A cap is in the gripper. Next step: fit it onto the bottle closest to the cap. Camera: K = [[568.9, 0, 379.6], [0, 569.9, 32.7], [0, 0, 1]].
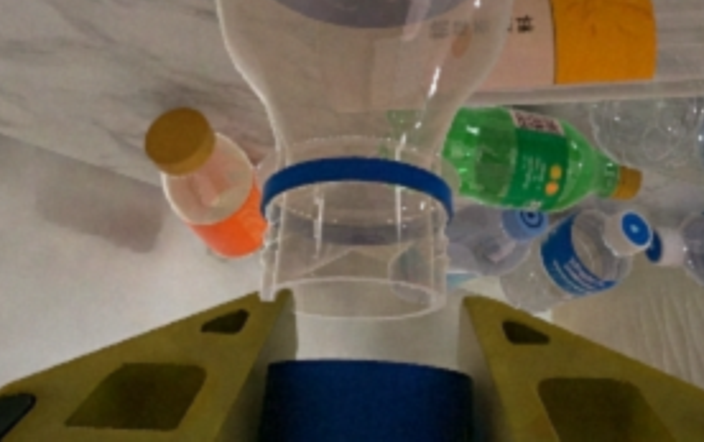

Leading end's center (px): [365, 375]
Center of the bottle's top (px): [353, 302]
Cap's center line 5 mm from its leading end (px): [363, 421]
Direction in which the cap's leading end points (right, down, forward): [0.04, -0.79, 0.61]
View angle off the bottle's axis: 79°
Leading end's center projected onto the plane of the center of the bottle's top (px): [368, 311]
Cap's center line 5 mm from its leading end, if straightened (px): [363, 421]
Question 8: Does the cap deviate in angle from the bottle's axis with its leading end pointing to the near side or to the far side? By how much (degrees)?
0°
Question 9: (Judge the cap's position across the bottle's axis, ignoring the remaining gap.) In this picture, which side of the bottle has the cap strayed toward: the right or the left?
It has strayed toward the right.
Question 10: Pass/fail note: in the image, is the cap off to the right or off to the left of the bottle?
Off to the right
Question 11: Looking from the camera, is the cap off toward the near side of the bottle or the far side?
Far side
